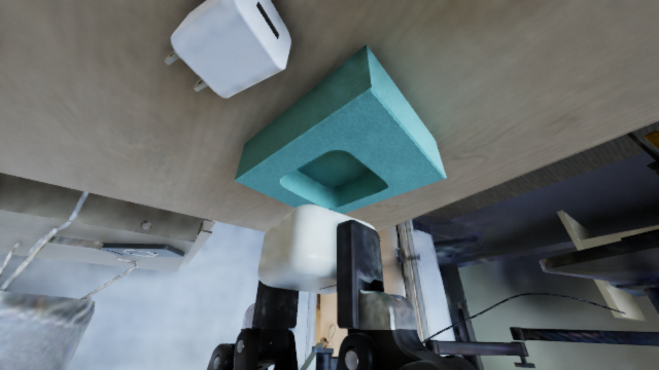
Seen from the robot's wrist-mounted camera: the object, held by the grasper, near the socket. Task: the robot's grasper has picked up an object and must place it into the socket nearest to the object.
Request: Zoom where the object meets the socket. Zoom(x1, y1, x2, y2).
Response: zoom(230, 100, 450, 320)
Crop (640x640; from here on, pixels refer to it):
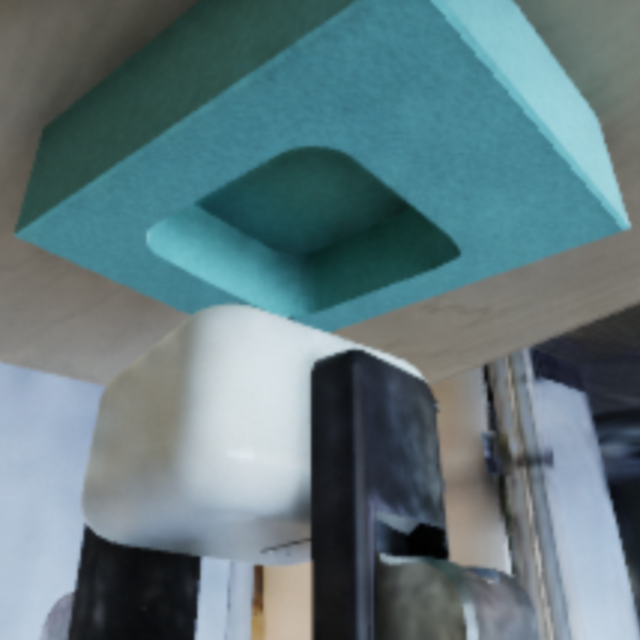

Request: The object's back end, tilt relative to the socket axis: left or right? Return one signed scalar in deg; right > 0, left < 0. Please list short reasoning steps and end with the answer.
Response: Leading end at (261, 367)
20 mm back along its center line: (255, 483)
If it were straight, that would be at (257, 484)
The difference has a component of 2.1 px left
At about 6.22 px/mm, that's 2.1 / 6.22 = 0.3 mm
Its back end leans asin(0.3 / 20) = 1° that way, so its leading end points right
Answer: -1

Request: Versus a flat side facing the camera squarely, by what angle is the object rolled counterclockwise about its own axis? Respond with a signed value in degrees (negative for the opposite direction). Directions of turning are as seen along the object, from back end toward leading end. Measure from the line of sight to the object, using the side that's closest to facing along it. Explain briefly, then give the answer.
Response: Across its leading end, its midline runs from (158, 336) to (350, 395)
Square to the camera, that would run from (148, 361) to (374, 373)
So it's rolled about 32° clockwise
Answer: -32

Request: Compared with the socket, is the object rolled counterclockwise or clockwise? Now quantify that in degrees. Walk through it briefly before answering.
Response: Across its leading end, its midline runs from (158, 336) to (350, 395)
Matched to the socket, that would run from (175, 326) to (332, 401)
So it's rolled about 14° counterclockwise
Answer: counterclockwise, 14°

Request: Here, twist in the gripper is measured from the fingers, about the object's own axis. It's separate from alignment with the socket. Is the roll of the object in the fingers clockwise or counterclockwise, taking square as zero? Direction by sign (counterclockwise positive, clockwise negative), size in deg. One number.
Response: +14
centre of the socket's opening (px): (301, 247)
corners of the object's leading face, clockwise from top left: (110, 375), (221, 286), (426, 360), (289, 423)
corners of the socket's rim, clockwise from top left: (126, 240), (319, 130), (473, 254), (289, 322)
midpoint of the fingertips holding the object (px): (255, 394)
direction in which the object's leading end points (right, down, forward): [0.03, -0.83, 0.56]
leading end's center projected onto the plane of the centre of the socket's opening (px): (266, 240)
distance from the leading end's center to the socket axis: 7.3 mm
